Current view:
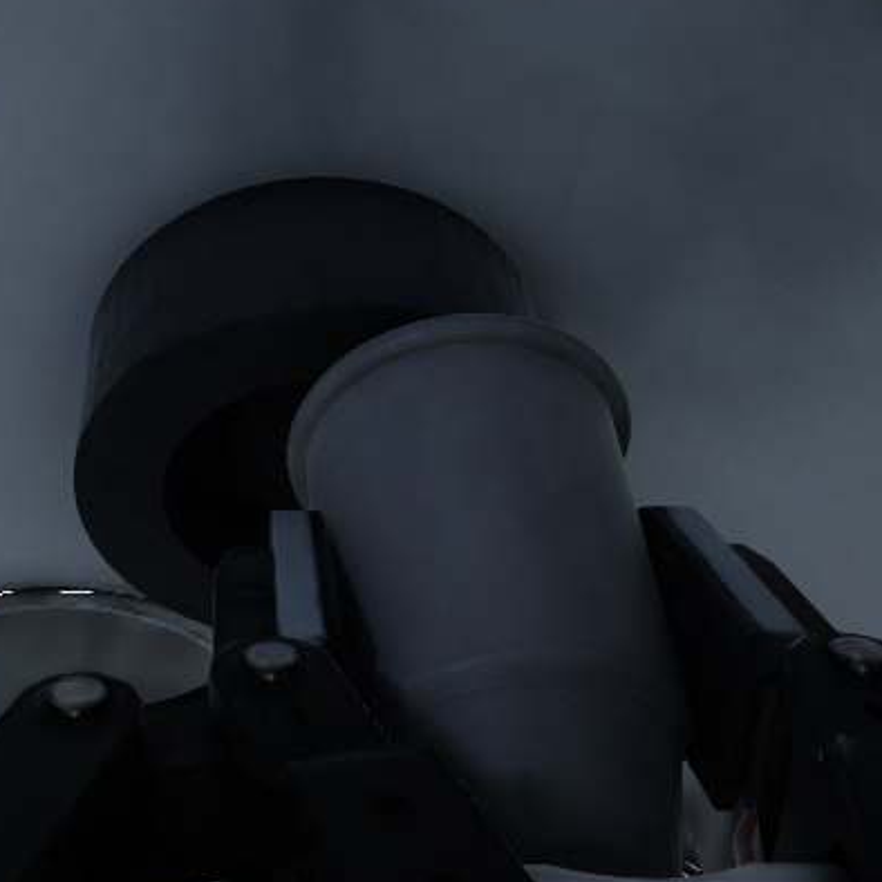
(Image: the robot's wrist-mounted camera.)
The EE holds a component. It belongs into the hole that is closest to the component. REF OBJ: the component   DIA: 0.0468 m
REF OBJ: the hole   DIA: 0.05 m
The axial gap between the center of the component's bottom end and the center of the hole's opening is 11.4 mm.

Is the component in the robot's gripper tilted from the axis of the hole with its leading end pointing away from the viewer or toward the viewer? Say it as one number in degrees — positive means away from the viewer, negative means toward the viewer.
0

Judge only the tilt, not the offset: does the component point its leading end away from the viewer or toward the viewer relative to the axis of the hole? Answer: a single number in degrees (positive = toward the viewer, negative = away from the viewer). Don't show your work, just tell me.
0

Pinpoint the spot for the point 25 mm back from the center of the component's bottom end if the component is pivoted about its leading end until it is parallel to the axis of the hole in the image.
(477, 578)

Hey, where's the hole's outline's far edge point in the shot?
(334, 594)

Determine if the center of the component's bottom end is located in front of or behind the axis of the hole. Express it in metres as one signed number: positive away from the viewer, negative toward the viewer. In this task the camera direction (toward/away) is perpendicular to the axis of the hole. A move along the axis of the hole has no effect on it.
-0.0211

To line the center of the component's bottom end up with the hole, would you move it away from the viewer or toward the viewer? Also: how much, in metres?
away, 0.0211 m

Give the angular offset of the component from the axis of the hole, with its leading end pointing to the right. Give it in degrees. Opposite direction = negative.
-1

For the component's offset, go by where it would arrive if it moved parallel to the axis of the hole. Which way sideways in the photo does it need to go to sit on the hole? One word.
left

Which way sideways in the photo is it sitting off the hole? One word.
right

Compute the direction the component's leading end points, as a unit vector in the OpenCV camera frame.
[0.00, -0.73, 0.68]

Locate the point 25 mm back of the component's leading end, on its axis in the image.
(479, 577)

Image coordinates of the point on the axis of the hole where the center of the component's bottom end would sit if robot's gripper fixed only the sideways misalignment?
(322, 551)

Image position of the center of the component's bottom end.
(454, 439)

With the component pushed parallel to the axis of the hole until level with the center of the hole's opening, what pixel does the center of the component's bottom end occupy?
(445, 384)

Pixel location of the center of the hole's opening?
(318, 497)

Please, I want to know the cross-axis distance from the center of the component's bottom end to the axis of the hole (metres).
0.0296 m
